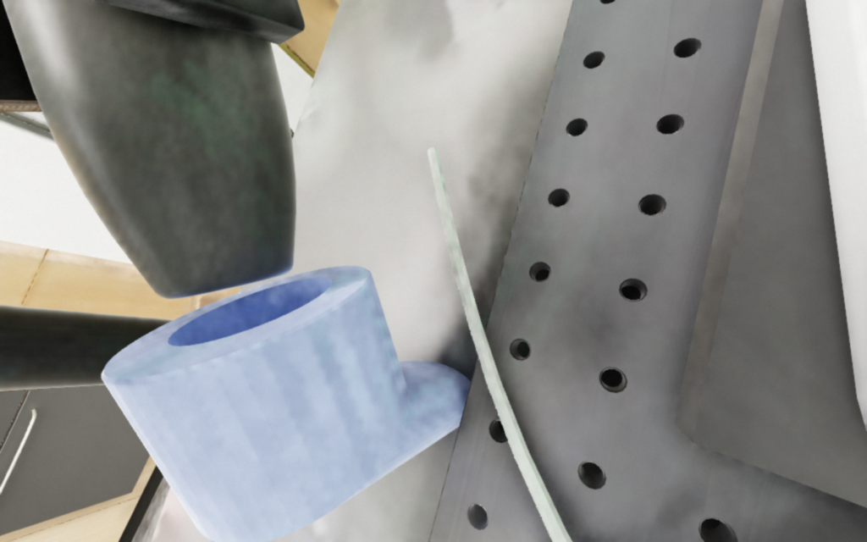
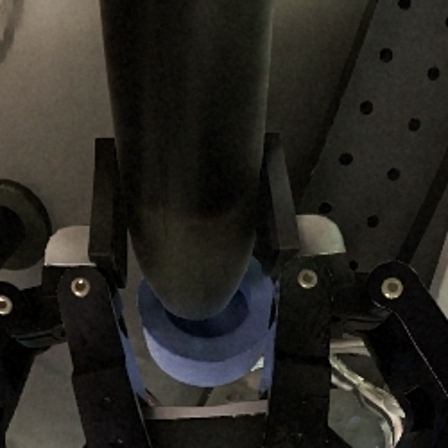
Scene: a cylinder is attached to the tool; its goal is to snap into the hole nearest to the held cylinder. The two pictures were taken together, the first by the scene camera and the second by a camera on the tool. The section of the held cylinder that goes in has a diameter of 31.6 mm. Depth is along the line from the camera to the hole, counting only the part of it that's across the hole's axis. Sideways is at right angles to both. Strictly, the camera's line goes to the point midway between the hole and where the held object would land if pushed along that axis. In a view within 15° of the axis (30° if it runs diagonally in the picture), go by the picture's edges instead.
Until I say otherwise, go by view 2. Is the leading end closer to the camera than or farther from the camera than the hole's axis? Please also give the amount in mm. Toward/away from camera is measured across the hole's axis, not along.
0.5 mm closer
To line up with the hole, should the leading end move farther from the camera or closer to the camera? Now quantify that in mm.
0.5 mm farther
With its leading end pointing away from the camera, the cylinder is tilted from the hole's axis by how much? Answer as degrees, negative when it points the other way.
-9
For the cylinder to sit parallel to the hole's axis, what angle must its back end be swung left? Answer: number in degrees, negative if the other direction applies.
-1
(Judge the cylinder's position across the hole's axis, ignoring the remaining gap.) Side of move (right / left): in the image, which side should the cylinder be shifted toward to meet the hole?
Right
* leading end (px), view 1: [233, 285]
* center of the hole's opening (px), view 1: [258, 305]
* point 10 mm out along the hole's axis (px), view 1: [239, 262]
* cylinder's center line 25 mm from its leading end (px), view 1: [201, 170]
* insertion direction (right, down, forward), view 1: [0.24, 0.93, 0.28]
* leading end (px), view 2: [195, 293]
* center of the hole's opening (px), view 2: [206, 298]
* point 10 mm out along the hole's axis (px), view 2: [207, 286]
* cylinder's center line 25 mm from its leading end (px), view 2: [193, 250]
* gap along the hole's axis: 5.4 mm
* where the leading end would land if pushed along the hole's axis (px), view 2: [195, 299]
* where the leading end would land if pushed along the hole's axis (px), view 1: [243, 307]
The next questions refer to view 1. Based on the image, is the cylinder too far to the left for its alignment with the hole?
Yes
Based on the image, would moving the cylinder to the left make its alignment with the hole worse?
Yes
